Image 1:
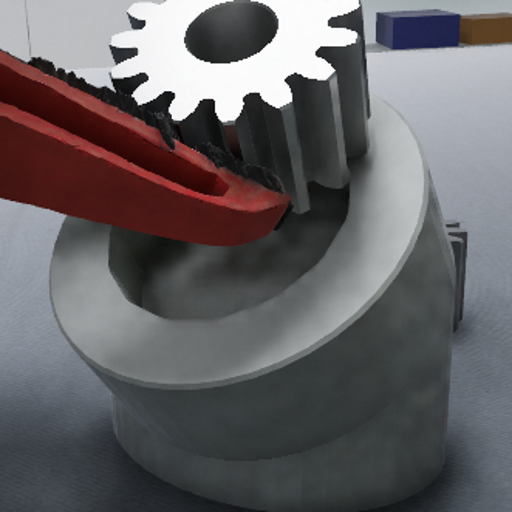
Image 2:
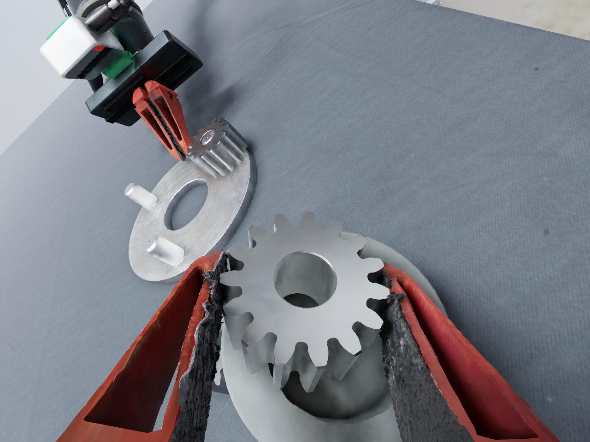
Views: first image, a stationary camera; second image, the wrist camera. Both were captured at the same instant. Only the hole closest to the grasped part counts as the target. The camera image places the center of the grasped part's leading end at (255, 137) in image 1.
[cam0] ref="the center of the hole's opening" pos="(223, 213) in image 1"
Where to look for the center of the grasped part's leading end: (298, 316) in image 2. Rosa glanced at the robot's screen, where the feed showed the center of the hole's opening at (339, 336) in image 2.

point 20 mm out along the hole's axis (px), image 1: (181, 137)
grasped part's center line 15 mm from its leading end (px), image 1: (241, 77)
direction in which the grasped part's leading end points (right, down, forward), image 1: [0.23, 0.58, 0.78]
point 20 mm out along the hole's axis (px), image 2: (352, 325)
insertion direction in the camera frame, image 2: [-0.05, 0.44, 0.90]
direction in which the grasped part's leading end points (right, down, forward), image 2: [-0.06, 0.60, 0.80]
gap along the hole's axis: 5.5 mm
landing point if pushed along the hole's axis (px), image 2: (297, 319)
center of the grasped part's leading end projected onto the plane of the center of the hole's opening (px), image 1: (264, 158)

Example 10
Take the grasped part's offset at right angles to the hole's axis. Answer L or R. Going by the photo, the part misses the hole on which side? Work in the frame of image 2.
L

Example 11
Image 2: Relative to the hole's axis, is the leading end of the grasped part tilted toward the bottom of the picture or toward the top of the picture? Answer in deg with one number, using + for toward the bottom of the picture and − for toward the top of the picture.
11

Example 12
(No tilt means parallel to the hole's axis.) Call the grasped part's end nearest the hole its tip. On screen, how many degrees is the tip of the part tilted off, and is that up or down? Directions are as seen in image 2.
11°, down

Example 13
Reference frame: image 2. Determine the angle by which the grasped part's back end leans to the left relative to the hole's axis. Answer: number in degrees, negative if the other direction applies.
-1

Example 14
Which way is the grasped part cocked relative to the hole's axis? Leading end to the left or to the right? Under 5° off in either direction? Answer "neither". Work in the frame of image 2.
neither

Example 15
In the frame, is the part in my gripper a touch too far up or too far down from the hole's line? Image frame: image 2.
up
